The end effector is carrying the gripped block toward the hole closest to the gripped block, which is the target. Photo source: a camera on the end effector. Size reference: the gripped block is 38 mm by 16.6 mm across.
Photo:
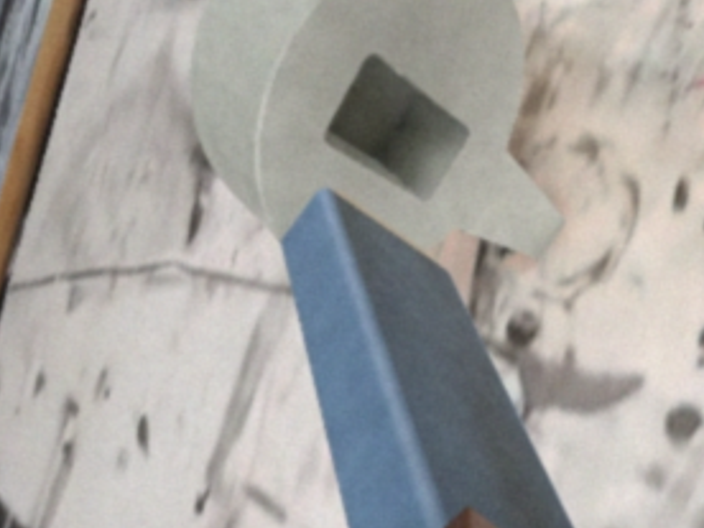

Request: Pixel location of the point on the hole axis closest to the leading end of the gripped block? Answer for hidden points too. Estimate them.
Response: [469, 190]
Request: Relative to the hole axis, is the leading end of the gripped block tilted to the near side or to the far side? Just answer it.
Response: far side
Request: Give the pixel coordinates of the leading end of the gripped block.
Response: [365, 249]
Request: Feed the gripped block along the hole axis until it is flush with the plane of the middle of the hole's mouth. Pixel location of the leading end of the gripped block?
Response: [302, 188]
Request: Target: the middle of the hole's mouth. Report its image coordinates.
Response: [402, 135]
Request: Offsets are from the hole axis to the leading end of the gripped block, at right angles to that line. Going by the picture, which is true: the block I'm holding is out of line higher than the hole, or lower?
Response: lower
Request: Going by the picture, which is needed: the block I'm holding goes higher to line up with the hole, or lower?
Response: higher
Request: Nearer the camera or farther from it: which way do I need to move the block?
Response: Farther from it.
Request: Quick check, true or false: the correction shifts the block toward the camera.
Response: False
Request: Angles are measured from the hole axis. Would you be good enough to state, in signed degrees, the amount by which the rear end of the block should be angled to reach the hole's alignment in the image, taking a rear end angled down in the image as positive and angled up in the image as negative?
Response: -12°
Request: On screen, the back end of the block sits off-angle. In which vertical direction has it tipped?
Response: Down
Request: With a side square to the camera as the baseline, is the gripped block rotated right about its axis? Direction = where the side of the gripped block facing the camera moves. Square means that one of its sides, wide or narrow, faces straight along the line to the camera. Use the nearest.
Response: no
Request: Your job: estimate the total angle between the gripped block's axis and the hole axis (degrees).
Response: 23
